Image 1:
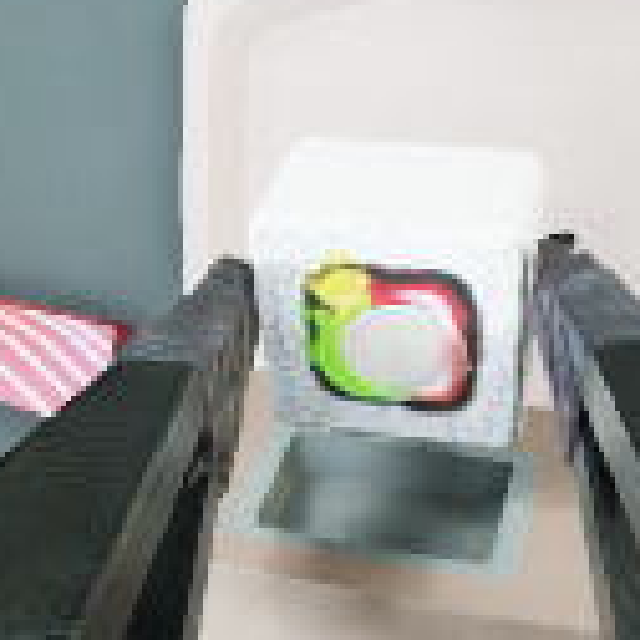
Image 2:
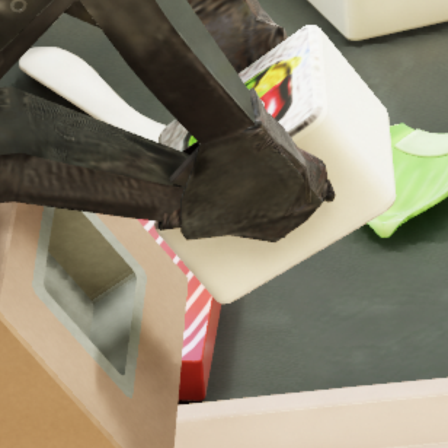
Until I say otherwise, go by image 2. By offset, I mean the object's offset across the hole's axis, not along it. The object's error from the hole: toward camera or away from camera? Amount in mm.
Toward camera, 3.8 mm.
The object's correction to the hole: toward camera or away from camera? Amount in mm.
Away from camera, 3.8 mm.
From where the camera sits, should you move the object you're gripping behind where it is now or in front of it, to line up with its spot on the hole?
Behind
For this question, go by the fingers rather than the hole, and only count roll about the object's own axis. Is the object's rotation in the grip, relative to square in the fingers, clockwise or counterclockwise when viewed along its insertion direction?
Clockwise
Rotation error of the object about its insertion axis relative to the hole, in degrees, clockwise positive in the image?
-2.4
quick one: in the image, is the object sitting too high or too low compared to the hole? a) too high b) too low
b
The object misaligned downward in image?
Yes
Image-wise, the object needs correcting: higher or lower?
Higher
